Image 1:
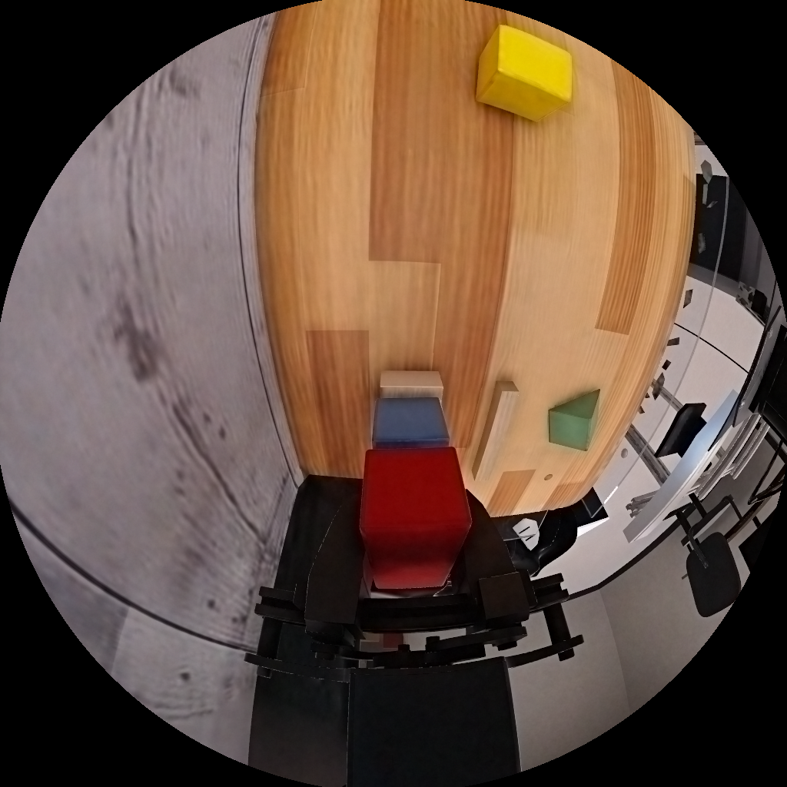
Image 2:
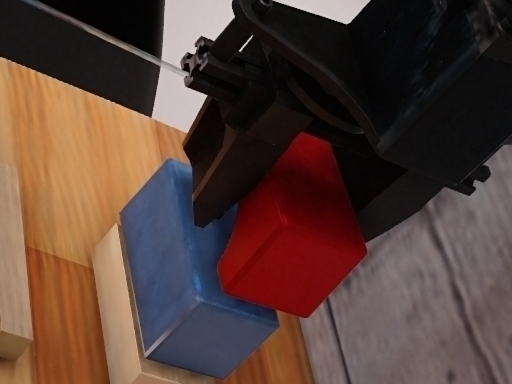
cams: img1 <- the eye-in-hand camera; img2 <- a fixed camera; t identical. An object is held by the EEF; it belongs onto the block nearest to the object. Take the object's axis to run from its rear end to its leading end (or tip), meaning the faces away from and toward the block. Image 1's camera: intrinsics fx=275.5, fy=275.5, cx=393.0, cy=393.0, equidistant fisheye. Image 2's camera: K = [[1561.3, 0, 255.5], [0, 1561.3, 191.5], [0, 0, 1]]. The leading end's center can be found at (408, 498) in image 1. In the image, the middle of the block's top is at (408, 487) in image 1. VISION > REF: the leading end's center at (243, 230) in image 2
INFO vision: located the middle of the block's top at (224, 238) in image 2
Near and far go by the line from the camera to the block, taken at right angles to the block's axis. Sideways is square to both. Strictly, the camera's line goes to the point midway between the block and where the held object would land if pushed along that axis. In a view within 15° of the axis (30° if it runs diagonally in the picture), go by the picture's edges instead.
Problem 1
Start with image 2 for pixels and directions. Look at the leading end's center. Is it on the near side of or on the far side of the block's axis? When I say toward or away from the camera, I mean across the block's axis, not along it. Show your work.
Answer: Image 2: leading end at (243, 230), block at (224, 238)
Image 1: leading end at (408, 498), block at (408, 487)
Let g be the gap along the axis, d the offset away from image 2's camera, and s the offset to the right in image 2
s ≈ 2.5 mm
In image 2 it looks 5.4 mm out along the axis: 0.84 g + 0.54 d = 5.4
In image 1 it looks 0.0 mm across the axis (right is positive): -0.66 d - 0.75 s = 0.0
Solving: g = 8.3 mm, d = -2.8 mm
Final answer: Near side
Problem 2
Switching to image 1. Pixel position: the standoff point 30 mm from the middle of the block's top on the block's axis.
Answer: (411, 550)
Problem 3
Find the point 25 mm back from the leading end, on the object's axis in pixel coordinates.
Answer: (412, 554)
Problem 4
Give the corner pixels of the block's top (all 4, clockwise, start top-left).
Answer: (369, 438), (451, 437), (435, 520), (377, 521)
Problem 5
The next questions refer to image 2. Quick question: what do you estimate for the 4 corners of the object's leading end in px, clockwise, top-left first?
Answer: (182, 143), (262, 172), (307, 322), (221, 295)
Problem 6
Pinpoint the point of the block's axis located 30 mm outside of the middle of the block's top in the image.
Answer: (283, 172)
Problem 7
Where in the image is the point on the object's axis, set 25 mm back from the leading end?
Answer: (293, 173)
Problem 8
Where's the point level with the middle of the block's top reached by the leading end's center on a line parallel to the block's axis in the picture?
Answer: (227, 248)
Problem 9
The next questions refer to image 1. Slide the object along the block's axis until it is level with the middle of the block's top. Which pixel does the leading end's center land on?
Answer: (408, 482)
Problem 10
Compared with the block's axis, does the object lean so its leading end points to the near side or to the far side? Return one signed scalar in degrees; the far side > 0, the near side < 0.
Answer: -1
